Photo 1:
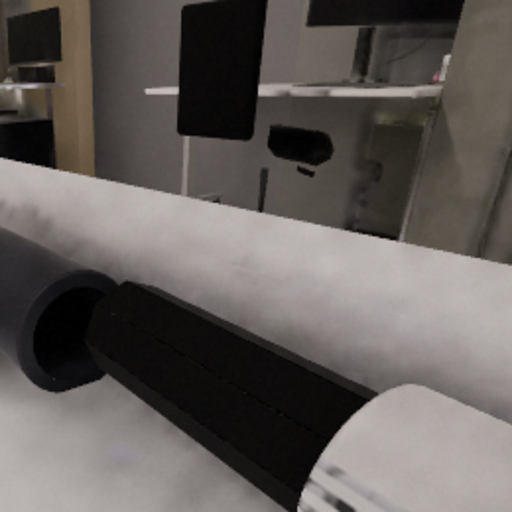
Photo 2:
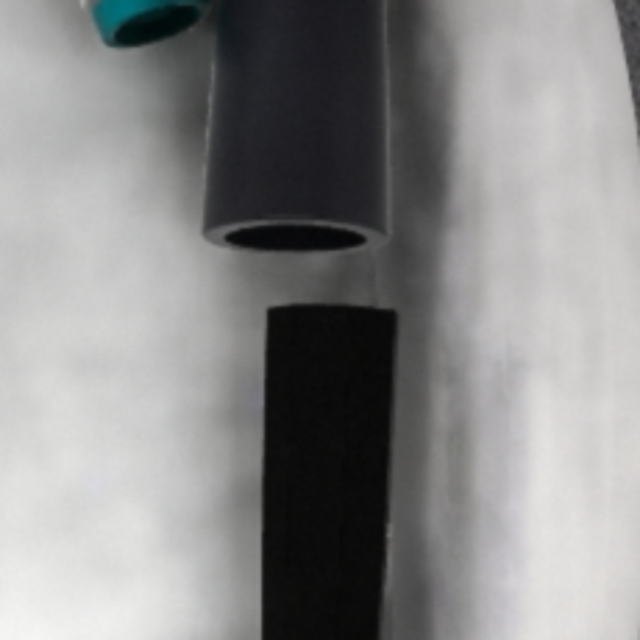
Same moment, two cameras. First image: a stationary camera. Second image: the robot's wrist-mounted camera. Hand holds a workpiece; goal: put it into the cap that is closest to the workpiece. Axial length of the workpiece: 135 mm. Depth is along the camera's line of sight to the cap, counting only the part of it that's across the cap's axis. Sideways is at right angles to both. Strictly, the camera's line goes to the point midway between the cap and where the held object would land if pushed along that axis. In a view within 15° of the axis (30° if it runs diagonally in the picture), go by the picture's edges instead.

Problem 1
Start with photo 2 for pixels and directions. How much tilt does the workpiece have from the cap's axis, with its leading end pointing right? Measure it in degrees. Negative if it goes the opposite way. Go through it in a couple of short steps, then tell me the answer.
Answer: Leading end at x=334, y=310
30 mm back along its center line: x=324, y=590
If it were straight, that would be at x=328, y=589
The difference has a component of 3.9 px left
At about 9.08 px/mm, that's 3.9 / 9.08 = 0.4 mm
Its rear end leans asin(0.4 / 30) = 1° that way, so its leading end points right
So: 1

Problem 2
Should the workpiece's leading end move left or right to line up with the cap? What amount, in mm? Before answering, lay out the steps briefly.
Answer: Leading end at x=334, y=310, cap at x=295, y=236
Gap along the axis ≈ 8.4 mm
Pushed straight in, it lands at x=335, y=231
Its miss has a component of 40.1 px right
Scale that way ≈ 9.59 px/mm
Offset = 40.1 / 9.59 = 4.2 mm
So: left, 4.2 mm

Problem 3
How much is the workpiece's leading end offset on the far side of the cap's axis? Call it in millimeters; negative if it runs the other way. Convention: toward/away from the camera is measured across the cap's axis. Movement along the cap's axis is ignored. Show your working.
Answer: Photo 2: leading end at x=334, y=310, cap at x=295, y=236
Photo 1: leading end at x=126, y=327, cap at x=76, y=334
Let g be the gap along the axis, d the offset away from photo 2's camera, and s the offset to the right in photo 2
s ≈ 4.2 mm
In photo 2 it looks 7.7 mm out along the axis: 0.98 g + 0.2 d - 0.01 s = 7.7
In photo 1 it looks -4.9 mm across the axis (down is positive): 0.57 d - 0.82 s = -4.9
Solving: g = 8.4 mm, d = -2.6 mm
So: -2.6

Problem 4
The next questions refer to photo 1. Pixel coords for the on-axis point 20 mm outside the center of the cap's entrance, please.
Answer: x=155, y=389

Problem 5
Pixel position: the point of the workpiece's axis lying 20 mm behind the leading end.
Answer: x=223, y=386

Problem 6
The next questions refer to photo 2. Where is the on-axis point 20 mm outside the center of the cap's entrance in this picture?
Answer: x=292, y=419

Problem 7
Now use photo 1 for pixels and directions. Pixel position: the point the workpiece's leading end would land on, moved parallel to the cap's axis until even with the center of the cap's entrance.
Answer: x=96, y=308
